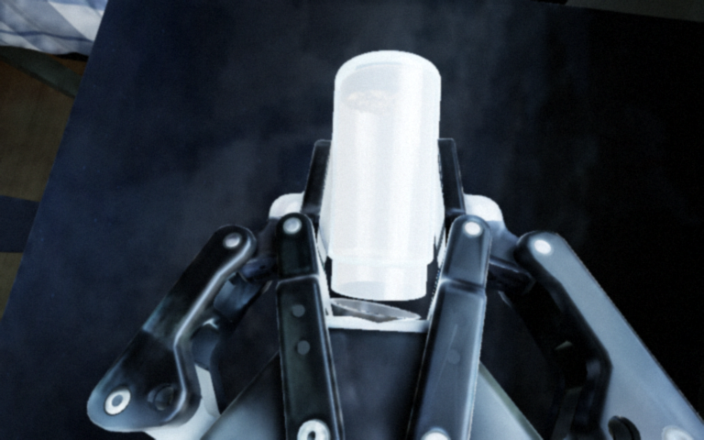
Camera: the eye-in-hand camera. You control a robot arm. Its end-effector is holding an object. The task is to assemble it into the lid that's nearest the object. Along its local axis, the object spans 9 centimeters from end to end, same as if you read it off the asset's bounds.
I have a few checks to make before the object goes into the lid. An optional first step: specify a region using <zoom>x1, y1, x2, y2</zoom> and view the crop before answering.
<zoom>200, 30, 570, 400</zoom>
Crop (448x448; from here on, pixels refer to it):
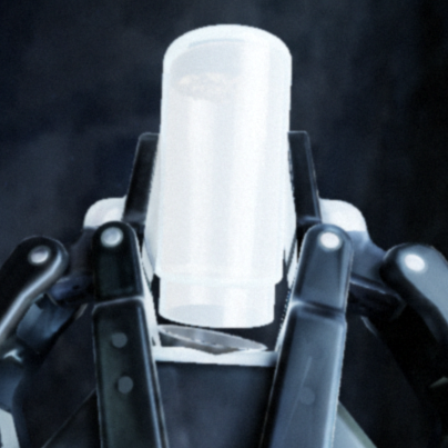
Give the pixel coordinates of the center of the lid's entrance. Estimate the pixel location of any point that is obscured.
[211, 336]
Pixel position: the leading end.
[215, 314]
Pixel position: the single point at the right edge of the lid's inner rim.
[263, 346]
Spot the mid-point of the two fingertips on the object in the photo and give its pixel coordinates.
[221, 150]
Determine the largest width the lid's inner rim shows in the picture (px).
104
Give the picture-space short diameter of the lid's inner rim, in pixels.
13
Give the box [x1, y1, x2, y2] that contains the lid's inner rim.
[160, 326, 263, 349]
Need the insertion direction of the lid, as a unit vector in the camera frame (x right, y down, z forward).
[-0.17, 0.98, -0.12]
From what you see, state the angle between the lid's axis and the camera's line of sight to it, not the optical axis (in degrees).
83
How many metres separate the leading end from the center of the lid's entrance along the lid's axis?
0.0102 m
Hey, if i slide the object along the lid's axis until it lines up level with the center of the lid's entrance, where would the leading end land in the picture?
[210, 344]
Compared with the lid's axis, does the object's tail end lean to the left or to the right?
left
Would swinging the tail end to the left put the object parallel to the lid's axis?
no
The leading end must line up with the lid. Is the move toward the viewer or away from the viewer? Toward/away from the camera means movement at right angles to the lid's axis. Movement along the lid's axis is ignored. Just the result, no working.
away
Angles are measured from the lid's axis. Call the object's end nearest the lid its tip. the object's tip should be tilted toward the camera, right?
yes
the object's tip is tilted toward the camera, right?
no
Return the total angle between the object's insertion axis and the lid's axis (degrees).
11
